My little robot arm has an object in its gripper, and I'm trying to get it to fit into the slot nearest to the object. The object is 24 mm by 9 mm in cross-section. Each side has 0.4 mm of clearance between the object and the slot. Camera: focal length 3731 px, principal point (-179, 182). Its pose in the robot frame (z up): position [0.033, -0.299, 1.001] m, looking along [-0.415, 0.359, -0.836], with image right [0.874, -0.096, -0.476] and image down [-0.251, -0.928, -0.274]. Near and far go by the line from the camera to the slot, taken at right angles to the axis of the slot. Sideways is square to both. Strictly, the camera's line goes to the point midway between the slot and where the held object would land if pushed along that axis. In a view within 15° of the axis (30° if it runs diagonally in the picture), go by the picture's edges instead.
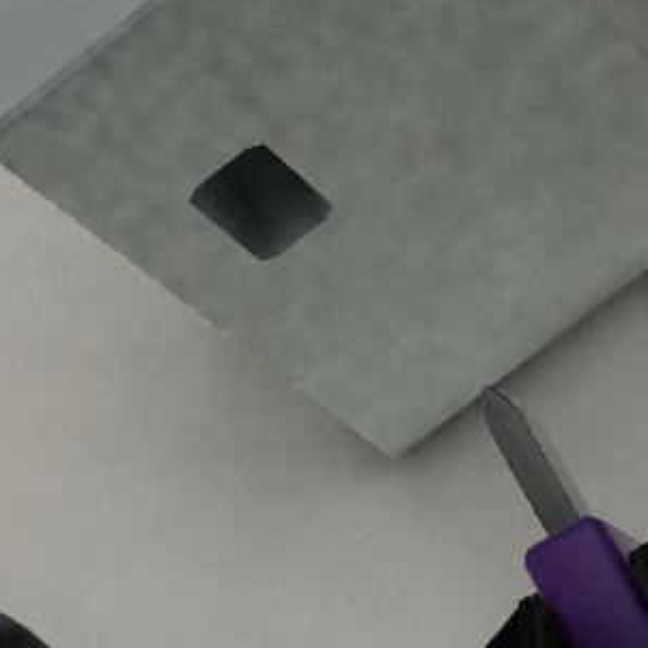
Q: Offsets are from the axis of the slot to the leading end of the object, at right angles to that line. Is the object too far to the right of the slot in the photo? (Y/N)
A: Y
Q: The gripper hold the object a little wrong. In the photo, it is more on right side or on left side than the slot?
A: Right side
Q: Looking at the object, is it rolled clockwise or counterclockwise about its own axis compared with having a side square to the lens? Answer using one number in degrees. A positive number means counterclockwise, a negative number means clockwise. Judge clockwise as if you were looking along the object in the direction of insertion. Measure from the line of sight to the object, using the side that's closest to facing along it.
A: +8
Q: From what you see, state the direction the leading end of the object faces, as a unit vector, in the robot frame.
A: [-0.32, 0.94, 0.09]
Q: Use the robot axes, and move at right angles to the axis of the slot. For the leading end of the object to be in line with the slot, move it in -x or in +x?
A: -x
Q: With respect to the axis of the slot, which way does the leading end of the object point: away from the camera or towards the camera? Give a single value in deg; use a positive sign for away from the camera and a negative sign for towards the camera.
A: -6
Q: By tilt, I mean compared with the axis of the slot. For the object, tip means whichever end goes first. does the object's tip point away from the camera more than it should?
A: no
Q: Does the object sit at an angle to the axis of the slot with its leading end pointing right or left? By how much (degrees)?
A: Right, 6°
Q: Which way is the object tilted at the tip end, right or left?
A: Right
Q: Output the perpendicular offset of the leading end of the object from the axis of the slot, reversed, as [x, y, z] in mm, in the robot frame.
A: [-7.5, -3.5, -0.3]
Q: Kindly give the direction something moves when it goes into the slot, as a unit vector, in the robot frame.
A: [-0.43, 0.90, 0.00]
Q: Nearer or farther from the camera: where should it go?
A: farther
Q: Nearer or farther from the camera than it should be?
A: nearer
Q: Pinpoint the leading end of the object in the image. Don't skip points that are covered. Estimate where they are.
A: (494, 391)
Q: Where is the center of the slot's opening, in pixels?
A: (262, 204)
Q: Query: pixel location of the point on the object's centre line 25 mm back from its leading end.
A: (618, 607)
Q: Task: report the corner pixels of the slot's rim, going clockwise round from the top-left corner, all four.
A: (183, 197), (258, 138), (338, 210), (266, 265)
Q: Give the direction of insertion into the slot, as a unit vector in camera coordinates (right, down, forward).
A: [-0.46, -0.73, 0.50]
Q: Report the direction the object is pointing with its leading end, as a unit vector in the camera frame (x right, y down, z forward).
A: [-0.41, -0.82, 0.39]
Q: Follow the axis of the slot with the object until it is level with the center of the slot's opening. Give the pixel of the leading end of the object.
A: (322, 154)
